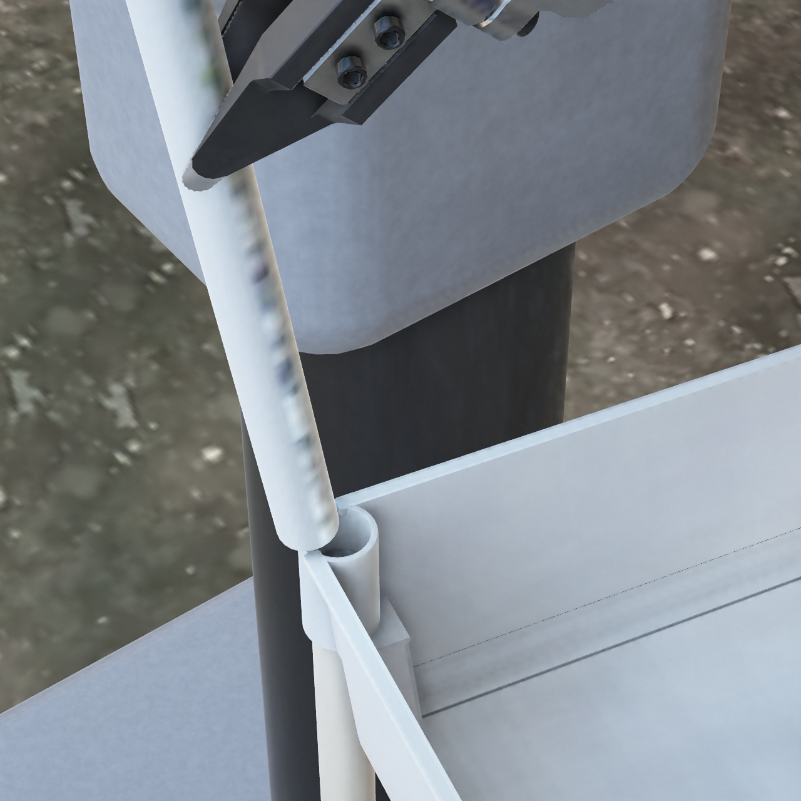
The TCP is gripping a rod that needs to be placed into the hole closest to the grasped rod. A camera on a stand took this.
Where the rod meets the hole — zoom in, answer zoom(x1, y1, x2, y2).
zoom(190, 340, 440, 590)
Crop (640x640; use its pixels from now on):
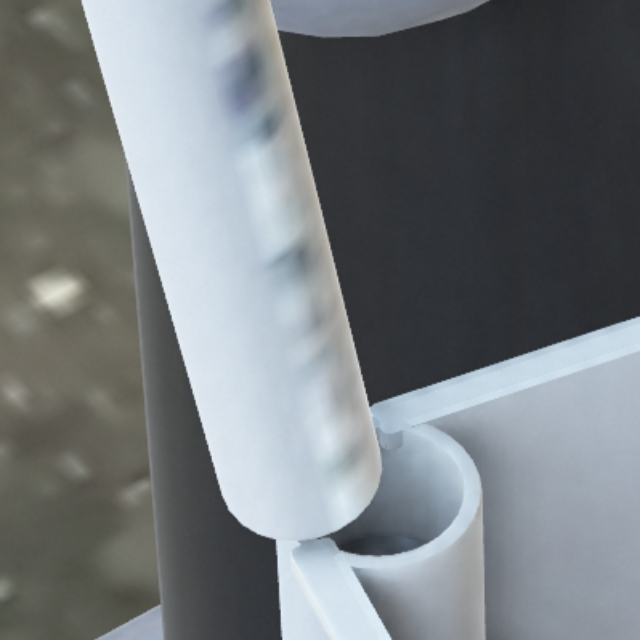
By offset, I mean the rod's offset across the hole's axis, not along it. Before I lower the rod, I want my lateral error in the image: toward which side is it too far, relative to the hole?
The left.
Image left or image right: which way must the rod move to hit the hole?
Image right
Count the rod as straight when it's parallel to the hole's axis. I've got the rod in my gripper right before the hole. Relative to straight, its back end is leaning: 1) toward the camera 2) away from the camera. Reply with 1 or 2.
1
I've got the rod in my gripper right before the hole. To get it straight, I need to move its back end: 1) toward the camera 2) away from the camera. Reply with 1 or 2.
2
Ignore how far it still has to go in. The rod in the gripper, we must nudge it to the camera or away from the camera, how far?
Away from the camera, 0.8 mm.
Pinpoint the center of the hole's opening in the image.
[378, 490]
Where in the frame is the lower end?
[301, 475]
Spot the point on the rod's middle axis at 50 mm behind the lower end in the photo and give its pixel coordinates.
[206, 115]
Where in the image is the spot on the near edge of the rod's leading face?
[305, 541]
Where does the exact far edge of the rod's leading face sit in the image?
[298, 410]
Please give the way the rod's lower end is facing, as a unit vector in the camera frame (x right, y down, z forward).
[0.12, 0.63, 0.77]
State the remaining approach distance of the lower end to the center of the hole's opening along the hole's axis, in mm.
3.3 mm
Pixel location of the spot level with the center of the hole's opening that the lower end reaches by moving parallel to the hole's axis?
[303, 500]
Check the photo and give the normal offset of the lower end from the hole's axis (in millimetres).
6.7 mm
